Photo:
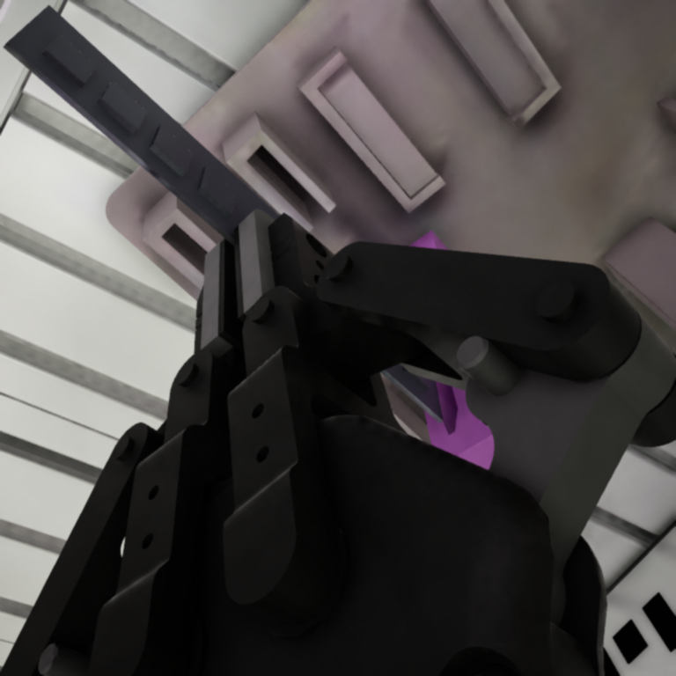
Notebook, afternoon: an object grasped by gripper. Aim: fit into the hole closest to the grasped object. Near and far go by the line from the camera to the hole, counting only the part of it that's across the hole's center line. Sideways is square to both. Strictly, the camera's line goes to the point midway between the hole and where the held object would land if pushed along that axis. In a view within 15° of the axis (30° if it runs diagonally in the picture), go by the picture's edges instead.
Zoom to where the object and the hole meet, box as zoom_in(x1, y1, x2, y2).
zoom_in(120, 40, 540, 460)
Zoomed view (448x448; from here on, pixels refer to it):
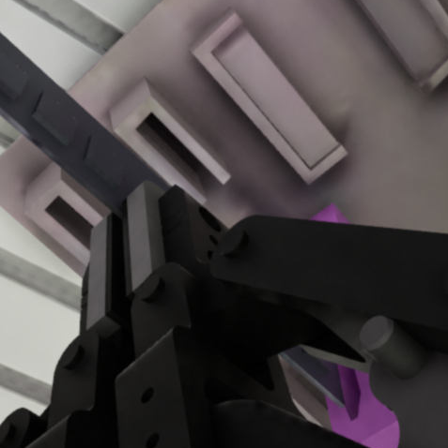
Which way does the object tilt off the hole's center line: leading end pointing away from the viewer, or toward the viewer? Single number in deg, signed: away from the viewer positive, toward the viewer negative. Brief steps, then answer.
If it were straight, the object would be seen about 54° from end-on
It's seen about 56° from end-on
Its tail end leans 56 - 54 = 2° away from the viewer, so its leading end points toward the viewer
Answer: -2
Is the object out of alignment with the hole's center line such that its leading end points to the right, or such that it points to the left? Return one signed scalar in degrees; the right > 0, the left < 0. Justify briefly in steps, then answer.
Leading end at [336, 369]
50 mm back along its center line: [202, 250]
If it were straight, that would be at [212, 245]
The difference has a component of 11.2 px to the left
At about 4.3 px/mm, that's 11.2 / 4.3 = 2.6 mm
Its tail end leans asin(2.6 / 50) = 3° that way, so its leading end points to the right
Answer: 3
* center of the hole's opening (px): [346, 376]
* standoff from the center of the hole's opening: 2.8 mm
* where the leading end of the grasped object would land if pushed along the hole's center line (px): [342, 375]
